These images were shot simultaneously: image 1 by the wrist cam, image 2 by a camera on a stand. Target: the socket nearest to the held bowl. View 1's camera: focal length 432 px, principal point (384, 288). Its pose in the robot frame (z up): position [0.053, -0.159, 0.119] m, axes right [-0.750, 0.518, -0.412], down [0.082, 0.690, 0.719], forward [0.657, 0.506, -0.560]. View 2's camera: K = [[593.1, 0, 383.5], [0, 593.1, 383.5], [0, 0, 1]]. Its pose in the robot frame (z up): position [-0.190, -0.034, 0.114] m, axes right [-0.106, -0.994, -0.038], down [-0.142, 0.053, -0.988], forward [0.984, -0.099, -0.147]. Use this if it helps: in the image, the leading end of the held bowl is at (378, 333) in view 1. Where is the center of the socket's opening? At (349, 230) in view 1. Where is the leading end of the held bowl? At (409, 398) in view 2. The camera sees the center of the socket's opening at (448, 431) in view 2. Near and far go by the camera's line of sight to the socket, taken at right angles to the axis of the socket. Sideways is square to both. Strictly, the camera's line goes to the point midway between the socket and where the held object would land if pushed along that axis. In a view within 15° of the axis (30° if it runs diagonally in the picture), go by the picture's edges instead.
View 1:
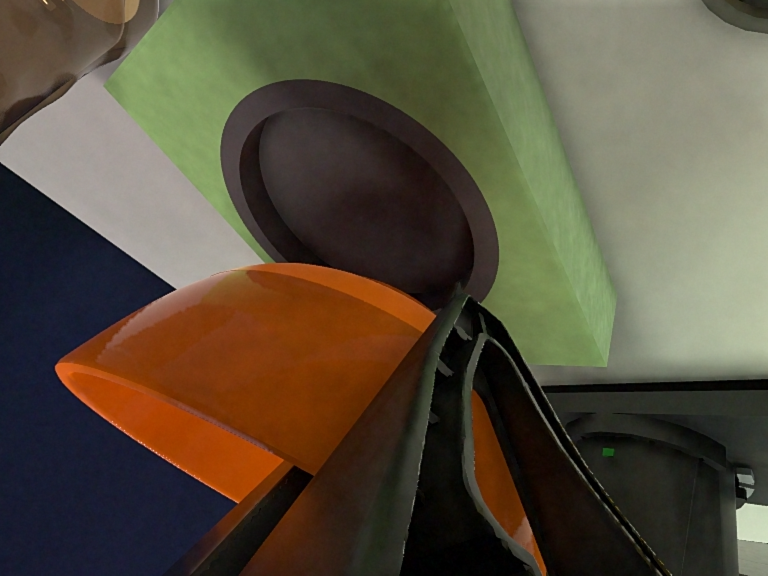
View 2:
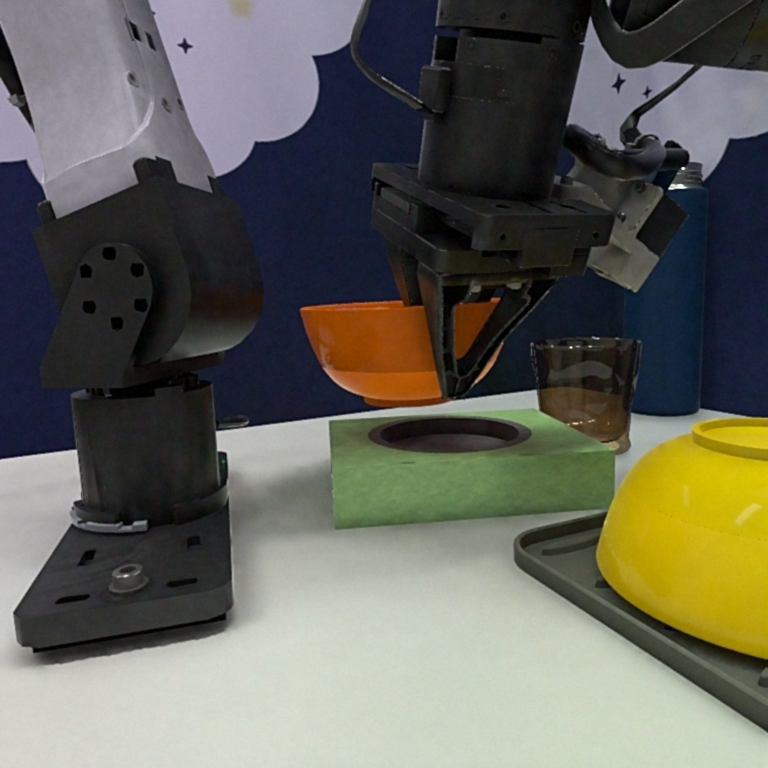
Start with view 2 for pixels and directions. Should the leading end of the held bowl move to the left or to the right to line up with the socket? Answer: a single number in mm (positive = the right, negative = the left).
22.3
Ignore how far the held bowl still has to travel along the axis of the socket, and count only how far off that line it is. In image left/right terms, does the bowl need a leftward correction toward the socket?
No
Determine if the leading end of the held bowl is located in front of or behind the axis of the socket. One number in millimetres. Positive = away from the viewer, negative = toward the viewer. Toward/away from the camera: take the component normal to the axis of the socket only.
-12.7
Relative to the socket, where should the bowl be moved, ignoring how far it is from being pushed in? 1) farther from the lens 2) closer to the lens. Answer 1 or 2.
1
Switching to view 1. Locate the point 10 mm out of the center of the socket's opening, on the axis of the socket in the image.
(335, 251)
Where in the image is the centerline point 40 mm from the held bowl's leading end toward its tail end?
(315, 454)
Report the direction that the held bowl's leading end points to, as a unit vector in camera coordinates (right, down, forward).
[0.40, -0.72, 0.56]
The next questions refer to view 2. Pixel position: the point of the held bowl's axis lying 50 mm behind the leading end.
(406, 311)
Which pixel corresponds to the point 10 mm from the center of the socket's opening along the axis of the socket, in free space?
(448, 415)
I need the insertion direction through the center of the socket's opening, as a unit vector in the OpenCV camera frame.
[0.04, 0.99, 0.15]
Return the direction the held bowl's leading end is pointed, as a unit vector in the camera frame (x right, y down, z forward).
[0.04, 0.99, 0.16]
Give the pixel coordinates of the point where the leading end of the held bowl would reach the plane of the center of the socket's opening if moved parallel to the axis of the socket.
(411, 437)
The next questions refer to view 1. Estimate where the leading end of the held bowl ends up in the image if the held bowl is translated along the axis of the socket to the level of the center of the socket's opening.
(407, 280)
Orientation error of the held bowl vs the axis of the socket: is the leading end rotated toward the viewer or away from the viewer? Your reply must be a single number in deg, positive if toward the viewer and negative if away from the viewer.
0
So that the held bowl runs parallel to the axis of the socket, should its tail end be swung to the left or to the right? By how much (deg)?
Left, 1 deg
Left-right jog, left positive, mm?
24.9 mm
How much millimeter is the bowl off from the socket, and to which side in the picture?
24.9 mm to the right
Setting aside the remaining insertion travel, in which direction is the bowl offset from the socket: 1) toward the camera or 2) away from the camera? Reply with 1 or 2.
2
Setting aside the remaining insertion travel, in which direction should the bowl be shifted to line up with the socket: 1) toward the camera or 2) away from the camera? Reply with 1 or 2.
1
